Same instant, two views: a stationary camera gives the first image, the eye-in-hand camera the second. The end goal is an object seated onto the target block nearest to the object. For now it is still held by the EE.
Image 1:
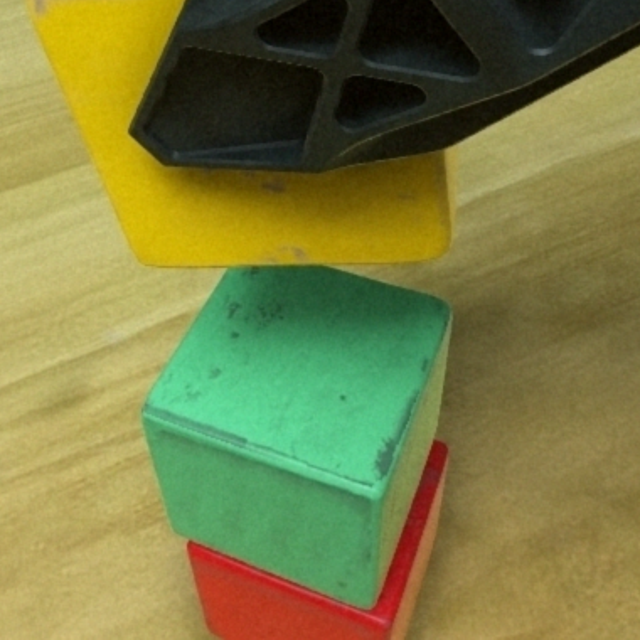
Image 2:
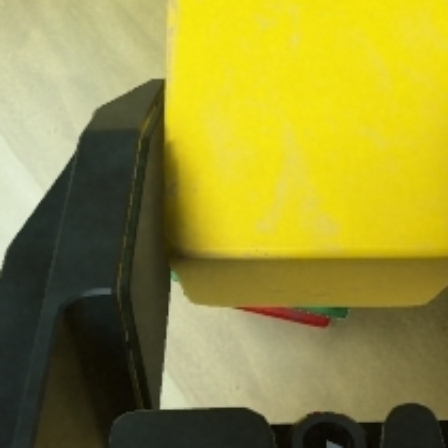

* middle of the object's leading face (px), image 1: [310, 169]
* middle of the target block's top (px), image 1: [302, 351]
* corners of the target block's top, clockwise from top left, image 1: [241, 239], [457, 297], [381, 499], [132, 410]
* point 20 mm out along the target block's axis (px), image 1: [297, 266]
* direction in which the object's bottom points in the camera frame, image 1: [0.21, 0.73, 0.65]
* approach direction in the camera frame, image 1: [0.06, 0.71, 0.70]
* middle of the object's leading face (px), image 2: [302, 194]
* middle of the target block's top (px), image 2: [275, 210]
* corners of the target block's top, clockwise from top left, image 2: [206, 105], [384, 140], [348, 321], [166, 280]
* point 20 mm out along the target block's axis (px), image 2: [275, 197]
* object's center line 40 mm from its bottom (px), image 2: [316, 105]
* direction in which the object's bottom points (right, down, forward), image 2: [0.07, 0.32, 0.95]
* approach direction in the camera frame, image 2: [0.09, 0.17, 0.98]
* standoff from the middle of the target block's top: 34.6 mm
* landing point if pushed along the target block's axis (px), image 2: [298, 216]
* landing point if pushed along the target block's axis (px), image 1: [315, 329]

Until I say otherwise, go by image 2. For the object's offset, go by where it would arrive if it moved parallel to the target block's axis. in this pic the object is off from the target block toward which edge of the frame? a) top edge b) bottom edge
b

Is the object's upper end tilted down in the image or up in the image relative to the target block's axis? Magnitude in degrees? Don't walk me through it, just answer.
up, 8.7°

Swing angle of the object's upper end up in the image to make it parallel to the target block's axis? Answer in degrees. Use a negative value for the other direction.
-8.7

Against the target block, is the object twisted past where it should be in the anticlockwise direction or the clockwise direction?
anticlockwise

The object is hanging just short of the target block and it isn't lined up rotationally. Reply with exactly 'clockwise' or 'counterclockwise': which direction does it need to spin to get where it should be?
clockwise

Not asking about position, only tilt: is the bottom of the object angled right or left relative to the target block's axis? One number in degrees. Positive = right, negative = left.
-1.2
